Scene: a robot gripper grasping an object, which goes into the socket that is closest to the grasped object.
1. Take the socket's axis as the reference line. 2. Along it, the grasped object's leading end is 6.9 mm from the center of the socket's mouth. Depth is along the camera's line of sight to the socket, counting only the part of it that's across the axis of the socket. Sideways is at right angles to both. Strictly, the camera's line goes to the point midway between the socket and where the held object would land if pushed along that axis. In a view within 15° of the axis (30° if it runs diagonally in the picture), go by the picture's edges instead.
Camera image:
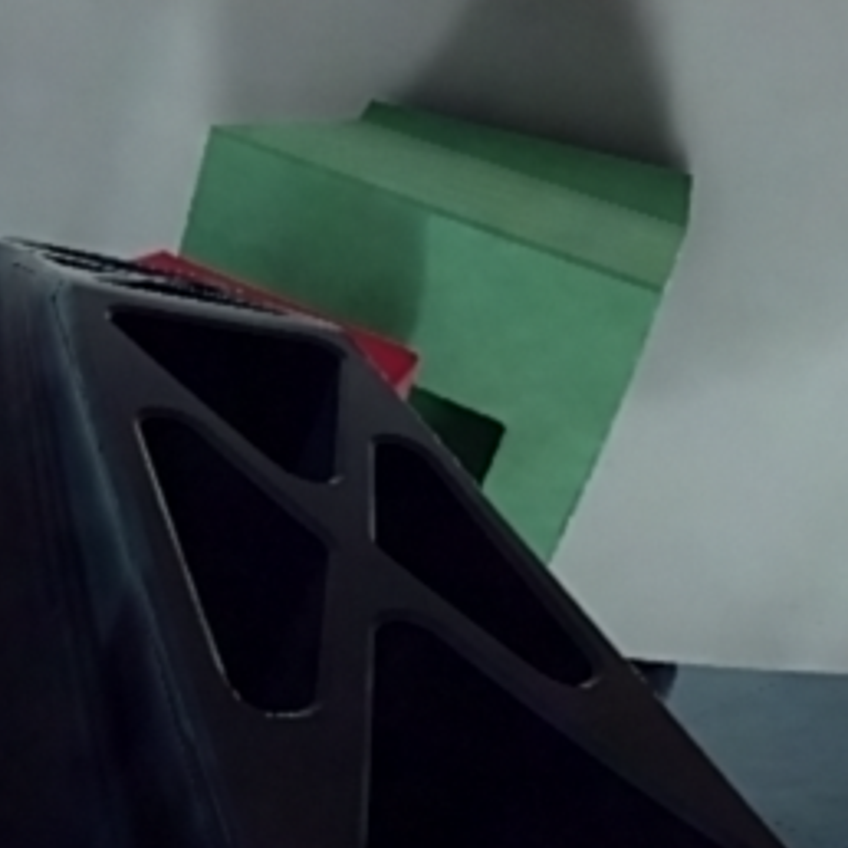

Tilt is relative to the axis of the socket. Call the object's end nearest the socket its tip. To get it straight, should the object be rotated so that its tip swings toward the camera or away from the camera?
Toward the camera
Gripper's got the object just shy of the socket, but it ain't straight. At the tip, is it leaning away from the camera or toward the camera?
Away
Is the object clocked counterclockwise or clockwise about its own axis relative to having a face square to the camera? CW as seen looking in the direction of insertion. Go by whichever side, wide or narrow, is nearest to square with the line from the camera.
Counterclockwise
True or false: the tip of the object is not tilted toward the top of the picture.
False
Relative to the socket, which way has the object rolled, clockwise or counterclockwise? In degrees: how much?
0°
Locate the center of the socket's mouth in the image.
[320, 491]
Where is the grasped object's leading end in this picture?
[243, 426]
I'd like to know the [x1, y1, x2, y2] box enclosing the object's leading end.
[96, 247, 422, 595]
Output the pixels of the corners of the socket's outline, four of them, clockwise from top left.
[237, 304], [508, 424], [398, 665], [168, 536]
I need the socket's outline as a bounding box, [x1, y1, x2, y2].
[168, 304, 508, 665]
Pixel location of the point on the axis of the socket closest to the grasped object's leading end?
[293, 513]
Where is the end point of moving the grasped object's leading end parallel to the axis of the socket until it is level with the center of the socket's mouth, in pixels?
[273, 410]
